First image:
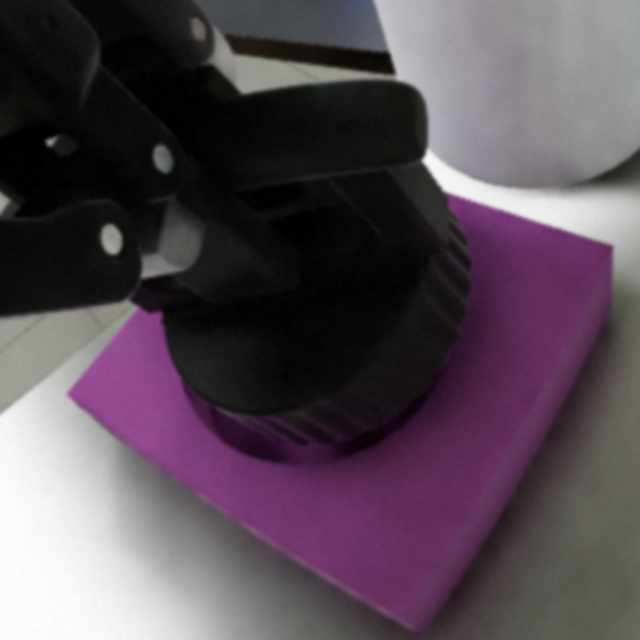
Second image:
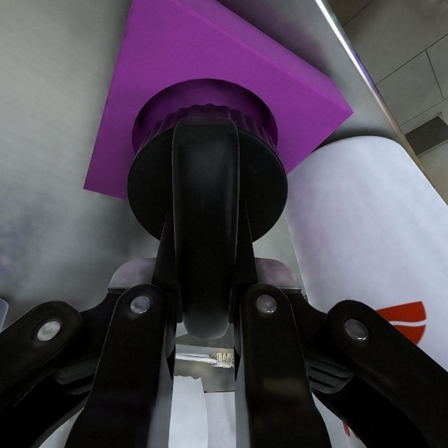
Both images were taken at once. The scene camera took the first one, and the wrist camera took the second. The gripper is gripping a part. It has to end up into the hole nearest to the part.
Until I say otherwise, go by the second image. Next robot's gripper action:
Tilt the part's rear end 3 degrees to the right and 15 degrees away from the viewer, pivoting on its leading end. Shift the part 1 mm to the left and 8 mm toward the viewer. Then slide it straight in.
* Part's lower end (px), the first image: [335, 304]
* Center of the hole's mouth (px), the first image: [312, 330]
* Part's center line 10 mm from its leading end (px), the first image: [313, 286]
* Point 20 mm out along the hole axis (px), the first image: [289, 287]
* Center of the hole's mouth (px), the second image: [206, 149]
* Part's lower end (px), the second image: [209, 175]
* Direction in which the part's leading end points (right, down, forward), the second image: [-0.01, -0.60, 0.80]
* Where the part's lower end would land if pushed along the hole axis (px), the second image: [208, 161]
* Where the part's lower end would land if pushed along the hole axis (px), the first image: [345, 325]
